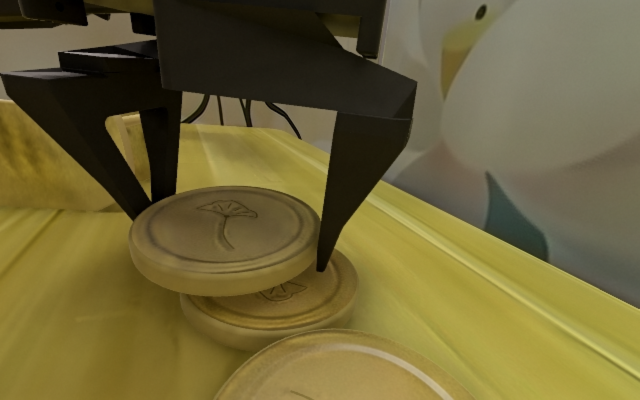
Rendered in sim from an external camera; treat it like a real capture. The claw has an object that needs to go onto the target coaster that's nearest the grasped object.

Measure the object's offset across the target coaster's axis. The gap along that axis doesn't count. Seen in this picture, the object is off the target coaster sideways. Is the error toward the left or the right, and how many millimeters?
Toward the left, 19 mm
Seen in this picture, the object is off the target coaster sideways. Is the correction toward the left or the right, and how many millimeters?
Toward the right, 19 mm
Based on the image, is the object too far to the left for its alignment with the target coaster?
Yes
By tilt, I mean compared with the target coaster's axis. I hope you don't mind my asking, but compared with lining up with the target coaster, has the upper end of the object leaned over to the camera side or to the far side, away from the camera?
Camera side
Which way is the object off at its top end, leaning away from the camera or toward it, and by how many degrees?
Toward the camera, 4°
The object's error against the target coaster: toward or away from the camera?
Away
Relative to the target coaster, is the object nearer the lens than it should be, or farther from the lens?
Farther
